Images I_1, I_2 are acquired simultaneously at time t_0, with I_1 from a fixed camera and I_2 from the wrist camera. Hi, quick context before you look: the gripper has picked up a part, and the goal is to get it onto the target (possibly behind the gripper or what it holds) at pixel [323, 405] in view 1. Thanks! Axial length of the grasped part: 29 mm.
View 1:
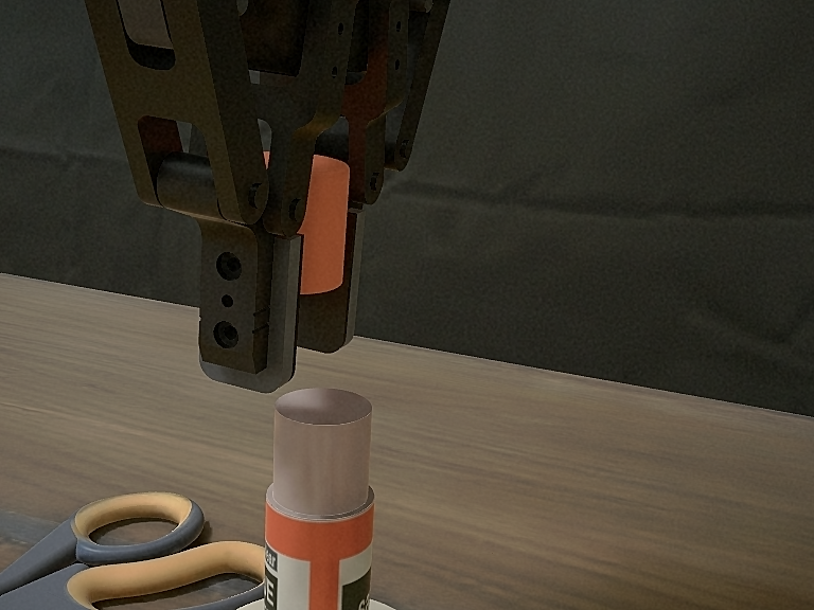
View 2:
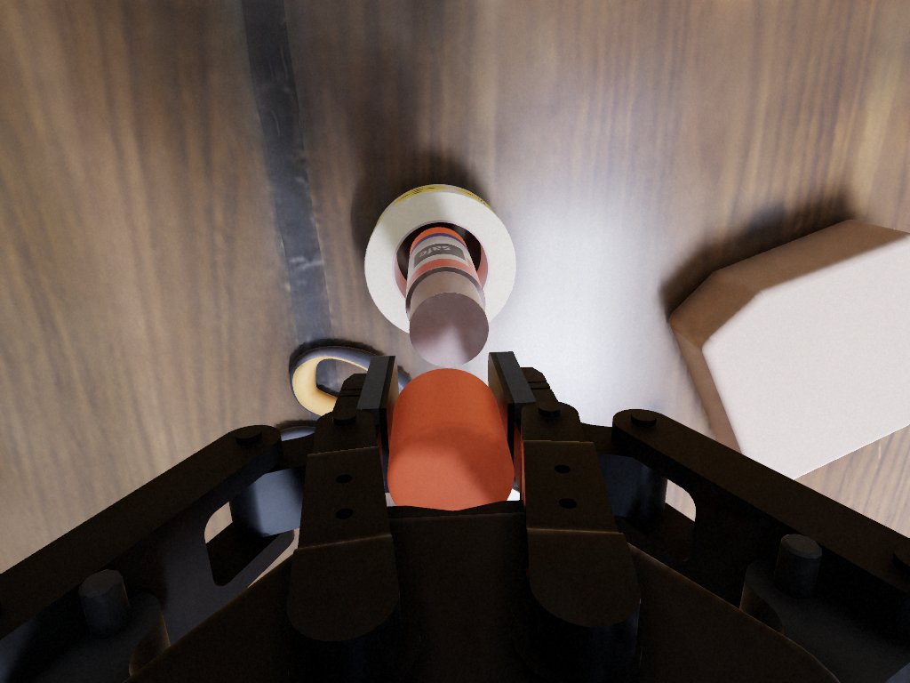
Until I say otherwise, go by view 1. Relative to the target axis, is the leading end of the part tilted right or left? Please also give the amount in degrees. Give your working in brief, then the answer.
Leading end at (286, 277)
10 mm back along its center line: (289, 237)
If it were straight, that would be at (287, 237)
The difference has a component of 1.4 px right
At about 4.19 px/mm, that's 1.4 / 4.19 = 0.3 mm
Its rear end leans asin(0.3 / 10) = 2° that way, so its leading end points left
Answer: 2 degrees left
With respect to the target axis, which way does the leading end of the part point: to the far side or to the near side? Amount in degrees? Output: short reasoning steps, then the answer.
If it were straight, the part would be seen about 74° from end-on
It's seen about 74° from end-on
Its rear end leans 74 - 74 = 0°
Answer: 0 degrees
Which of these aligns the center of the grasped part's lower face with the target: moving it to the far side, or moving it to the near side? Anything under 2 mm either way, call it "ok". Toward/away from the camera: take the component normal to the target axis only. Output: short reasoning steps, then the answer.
View 1: leading end at (286, 277), target at (323, 405)
View 2: leading end at (446, 416), target at (449, 330)
Let g be the gap along the axis, d the offset away from view 1's camera, and s the offset to the right in view 1
s ≈ -9.8 mm
In view 1 it looks 30.6 mm out along the axis: 0.93 g + 0.38 d + 0.01 s = 30.6
In view 2 it looks -3.8 mm across the axis (right is positive): -0.94 d - 0.35 s = -3.8
Solving: g = 29.9 mm, d = 7.7 mm
Answer: Near side
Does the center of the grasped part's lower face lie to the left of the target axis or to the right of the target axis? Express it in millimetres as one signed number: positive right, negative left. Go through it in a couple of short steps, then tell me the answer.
Leading end at (286, 277), target at (323, 405)
Gap along the axis ≈ 30.0 mm
Pushed straight on, it lands at (284, 393)
Its miss has a component of 39.6 px left
Scale that way ≈ 4.05 px/mm
Offset = 39.6 / 4.05 = 9.8 mm
Answer: -9.8
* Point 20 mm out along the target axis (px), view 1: (326, 328)
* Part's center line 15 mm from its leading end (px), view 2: (448, 447)
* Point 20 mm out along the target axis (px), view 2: (452, 357)
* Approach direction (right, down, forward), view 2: [-0.06, -0.37, 0.93]
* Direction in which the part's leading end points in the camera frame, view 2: [-0.05, -0.34, 0.94]
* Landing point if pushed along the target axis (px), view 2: (441, 368)
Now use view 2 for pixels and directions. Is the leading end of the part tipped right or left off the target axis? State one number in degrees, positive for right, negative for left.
0
